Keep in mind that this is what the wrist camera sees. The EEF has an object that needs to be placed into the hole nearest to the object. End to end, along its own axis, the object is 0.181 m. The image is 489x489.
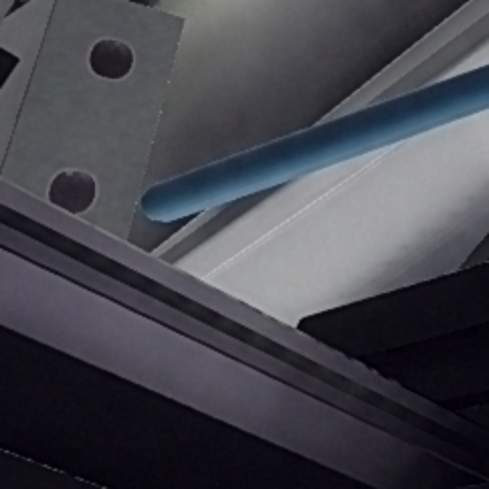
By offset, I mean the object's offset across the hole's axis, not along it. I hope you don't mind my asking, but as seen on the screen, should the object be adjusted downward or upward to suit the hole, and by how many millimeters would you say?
Upward, 8.5 mm
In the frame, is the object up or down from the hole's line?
It's down from the line in the frame.
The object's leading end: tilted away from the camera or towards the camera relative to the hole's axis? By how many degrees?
towards, 6°
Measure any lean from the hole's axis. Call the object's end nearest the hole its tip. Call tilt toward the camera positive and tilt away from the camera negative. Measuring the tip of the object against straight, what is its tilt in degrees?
+6°
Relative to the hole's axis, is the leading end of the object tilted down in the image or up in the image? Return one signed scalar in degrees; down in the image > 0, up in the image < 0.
0
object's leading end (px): [159, 203]
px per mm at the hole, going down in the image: 4.7
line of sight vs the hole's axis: 22°
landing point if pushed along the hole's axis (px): [83, 230]
